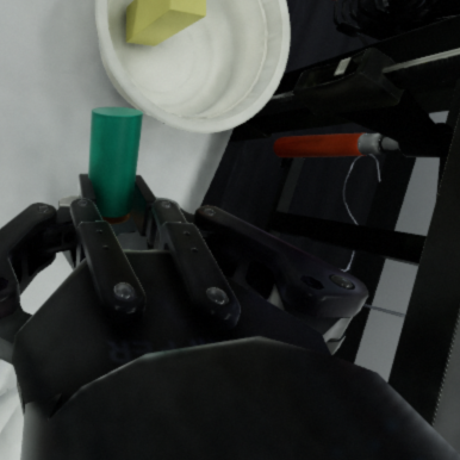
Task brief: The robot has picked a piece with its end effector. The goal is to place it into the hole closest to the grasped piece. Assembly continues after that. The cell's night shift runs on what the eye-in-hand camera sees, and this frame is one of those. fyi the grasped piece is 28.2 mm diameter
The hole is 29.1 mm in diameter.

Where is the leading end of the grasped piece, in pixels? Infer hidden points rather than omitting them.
(109, 205)

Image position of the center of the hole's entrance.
(105, 212)

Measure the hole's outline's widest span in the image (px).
46 px

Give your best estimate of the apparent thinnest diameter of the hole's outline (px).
20 px

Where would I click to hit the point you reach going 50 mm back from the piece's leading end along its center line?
(115, 127)

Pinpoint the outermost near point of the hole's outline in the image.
(104, 223)

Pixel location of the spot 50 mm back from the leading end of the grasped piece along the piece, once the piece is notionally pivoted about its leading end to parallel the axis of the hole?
(113, 126)

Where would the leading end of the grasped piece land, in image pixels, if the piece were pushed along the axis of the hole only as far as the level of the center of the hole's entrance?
(108, 213)

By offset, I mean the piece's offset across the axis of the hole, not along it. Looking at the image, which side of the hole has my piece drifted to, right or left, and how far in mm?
Right, 2.0 mm

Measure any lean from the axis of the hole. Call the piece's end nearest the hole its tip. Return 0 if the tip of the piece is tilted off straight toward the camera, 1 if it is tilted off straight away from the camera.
1

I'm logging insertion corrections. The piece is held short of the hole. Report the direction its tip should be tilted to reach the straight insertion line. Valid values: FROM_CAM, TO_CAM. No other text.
TO_CAM

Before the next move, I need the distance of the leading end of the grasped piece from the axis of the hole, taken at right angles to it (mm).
2.0 mm
